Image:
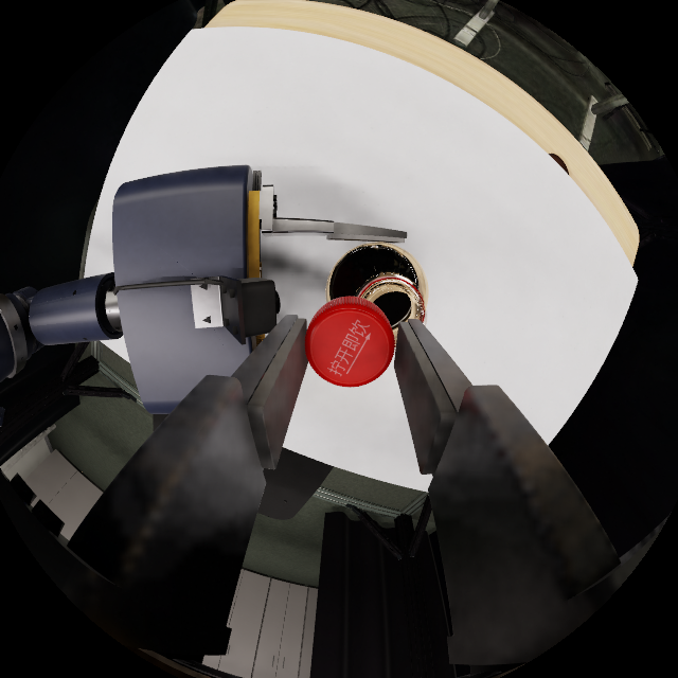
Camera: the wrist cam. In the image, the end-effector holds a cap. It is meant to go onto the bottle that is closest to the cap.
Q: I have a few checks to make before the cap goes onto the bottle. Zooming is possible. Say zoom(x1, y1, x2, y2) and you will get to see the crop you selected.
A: zoom(230, 220, 460, 450)
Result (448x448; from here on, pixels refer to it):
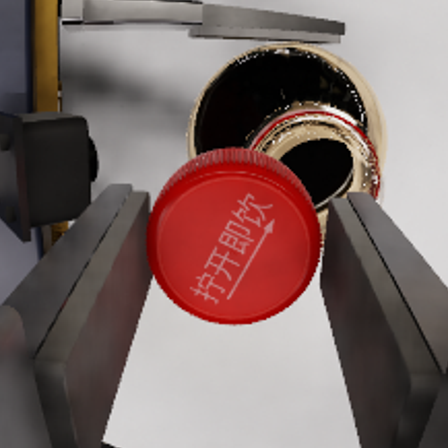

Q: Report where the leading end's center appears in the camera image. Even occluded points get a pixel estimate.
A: (233, 226)

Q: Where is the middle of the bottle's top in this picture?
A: (322, 194)

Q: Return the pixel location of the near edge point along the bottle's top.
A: (304, 132)

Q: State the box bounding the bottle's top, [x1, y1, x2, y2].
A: [258, 130, 384, 254]

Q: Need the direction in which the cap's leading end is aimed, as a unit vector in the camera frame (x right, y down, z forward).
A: [0.04, -0.33, 0.94]

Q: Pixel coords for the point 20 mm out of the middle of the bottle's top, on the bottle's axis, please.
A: (344, 227)

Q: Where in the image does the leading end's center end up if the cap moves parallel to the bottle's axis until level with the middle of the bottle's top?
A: (233, 218)

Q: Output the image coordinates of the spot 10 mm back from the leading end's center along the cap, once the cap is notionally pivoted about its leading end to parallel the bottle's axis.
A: (234, 245)

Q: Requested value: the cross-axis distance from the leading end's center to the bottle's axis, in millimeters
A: 17.9 mm
